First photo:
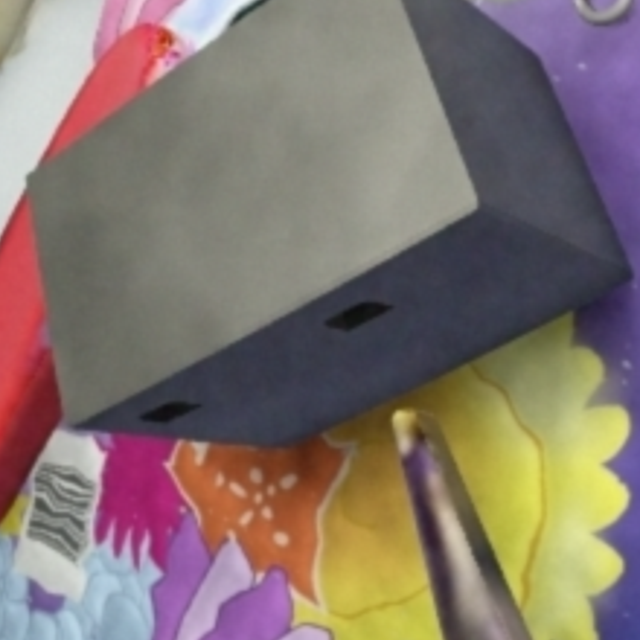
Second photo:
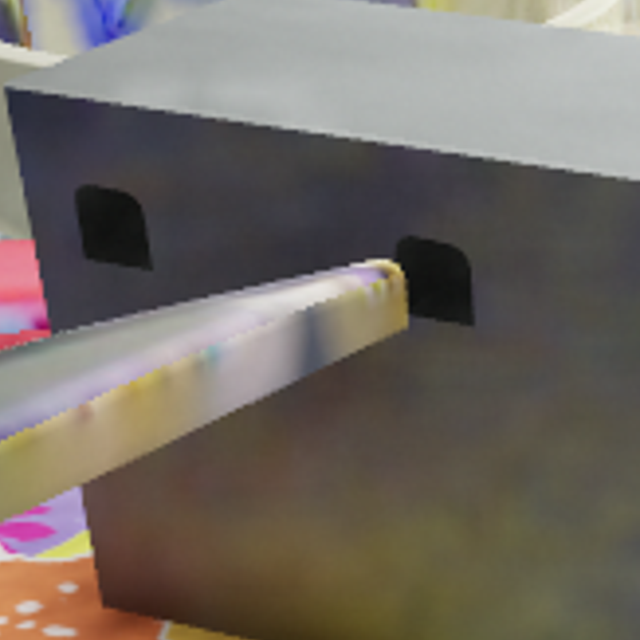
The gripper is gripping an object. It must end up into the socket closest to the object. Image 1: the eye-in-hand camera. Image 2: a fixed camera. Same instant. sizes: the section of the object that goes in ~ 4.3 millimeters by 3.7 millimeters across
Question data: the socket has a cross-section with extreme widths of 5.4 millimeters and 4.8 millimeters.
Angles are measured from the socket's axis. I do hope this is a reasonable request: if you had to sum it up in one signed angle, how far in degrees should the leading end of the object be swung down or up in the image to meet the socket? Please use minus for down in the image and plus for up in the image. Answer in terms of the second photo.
+4°
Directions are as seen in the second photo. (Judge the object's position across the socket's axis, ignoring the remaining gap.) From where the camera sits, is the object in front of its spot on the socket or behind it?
in front
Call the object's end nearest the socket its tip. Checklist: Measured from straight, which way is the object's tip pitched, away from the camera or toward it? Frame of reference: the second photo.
The tip is pitched 10° away from the camera.
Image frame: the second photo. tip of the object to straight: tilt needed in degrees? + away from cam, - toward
-10°
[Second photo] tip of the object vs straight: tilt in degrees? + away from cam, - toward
+10°
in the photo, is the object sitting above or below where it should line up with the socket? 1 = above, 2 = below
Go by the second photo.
1
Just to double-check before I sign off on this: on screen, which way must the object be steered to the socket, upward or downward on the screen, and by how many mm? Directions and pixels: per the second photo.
Downward, 0.7 mm
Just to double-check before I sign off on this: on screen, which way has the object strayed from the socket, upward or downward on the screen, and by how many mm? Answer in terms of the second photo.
Upward, 0.7 mm
